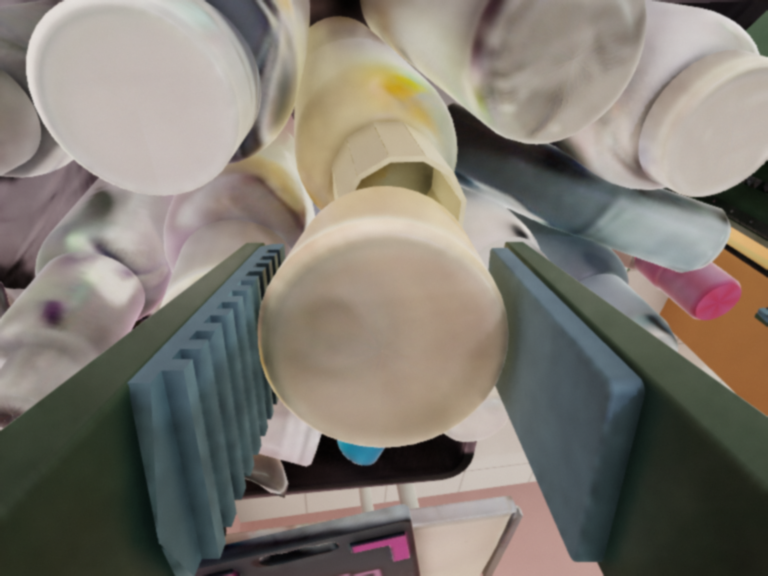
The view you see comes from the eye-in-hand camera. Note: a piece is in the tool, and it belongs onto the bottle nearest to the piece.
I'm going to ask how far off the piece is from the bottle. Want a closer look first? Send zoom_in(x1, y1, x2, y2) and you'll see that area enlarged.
zoom_in(160, 0, 630, 470)
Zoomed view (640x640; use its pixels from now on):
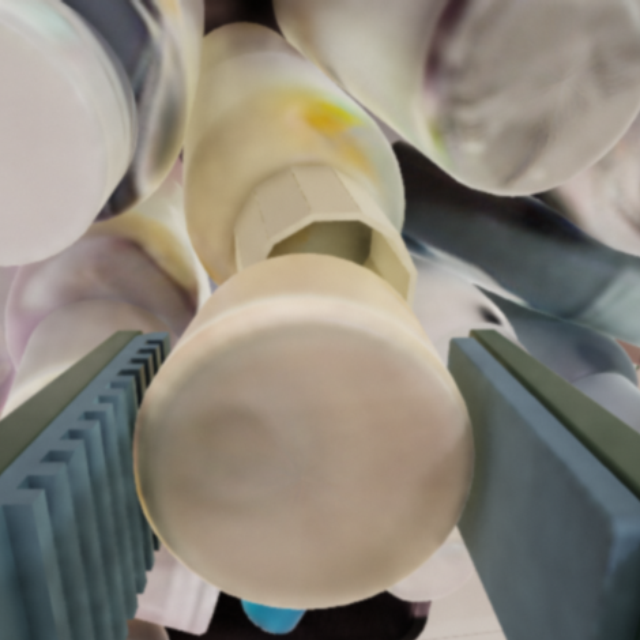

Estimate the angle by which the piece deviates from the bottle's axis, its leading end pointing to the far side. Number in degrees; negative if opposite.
17

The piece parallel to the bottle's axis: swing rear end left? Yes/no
No

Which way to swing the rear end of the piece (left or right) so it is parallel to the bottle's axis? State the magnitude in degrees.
Right, 4°

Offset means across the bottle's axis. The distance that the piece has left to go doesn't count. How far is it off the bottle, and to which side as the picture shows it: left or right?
9 mm to the left

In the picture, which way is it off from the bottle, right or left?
left
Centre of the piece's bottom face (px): (305, 377)
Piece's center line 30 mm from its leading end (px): (307, 467)
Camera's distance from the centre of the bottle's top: 11.4 cm
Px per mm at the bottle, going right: 5.3
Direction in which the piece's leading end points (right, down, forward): [-0.01, -0.36, 0.93]

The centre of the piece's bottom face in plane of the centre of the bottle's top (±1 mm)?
No
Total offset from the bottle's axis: 9 mm
